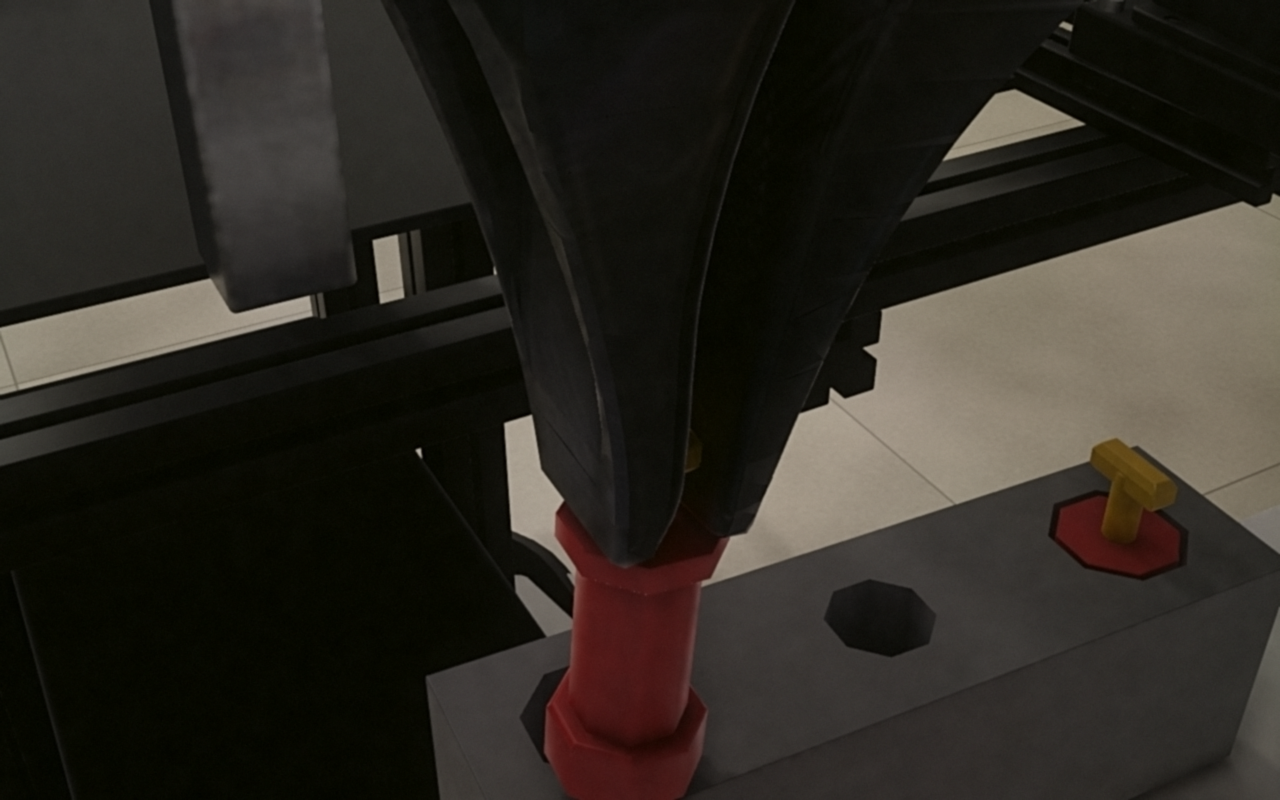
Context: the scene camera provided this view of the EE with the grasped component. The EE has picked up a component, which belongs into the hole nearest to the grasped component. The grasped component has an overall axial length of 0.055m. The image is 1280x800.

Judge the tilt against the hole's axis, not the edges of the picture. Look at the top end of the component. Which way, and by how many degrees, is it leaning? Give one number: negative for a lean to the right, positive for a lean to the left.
-4°
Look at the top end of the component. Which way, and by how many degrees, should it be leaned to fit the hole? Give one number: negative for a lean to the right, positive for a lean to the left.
+4°
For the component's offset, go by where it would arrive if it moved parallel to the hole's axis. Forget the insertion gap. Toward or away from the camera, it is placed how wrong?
Too much toward the camera
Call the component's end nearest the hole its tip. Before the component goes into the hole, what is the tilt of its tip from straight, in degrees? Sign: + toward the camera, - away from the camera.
+2°
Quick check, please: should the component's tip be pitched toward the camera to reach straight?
No
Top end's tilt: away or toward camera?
away
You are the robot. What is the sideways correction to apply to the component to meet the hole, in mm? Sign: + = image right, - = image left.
-2.6 mm
